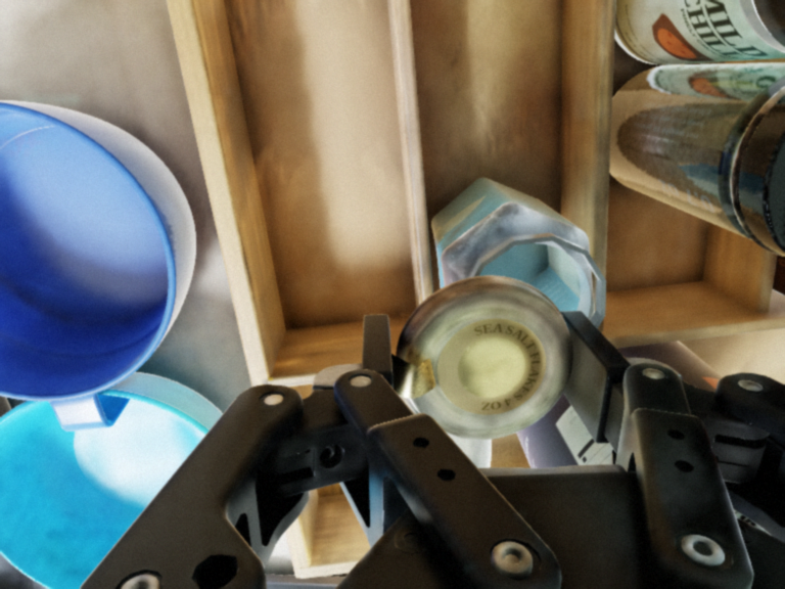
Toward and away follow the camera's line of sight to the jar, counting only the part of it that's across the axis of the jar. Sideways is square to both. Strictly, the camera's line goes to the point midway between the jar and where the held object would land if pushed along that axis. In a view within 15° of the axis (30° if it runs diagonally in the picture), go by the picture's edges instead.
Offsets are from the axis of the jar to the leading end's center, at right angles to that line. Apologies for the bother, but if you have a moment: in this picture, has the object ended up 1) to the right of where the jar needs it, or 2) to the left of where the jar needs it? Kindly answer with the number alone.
2
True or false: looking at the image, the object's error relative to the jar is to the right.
False
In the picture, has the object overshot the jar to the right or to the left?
It has overshot to the left.
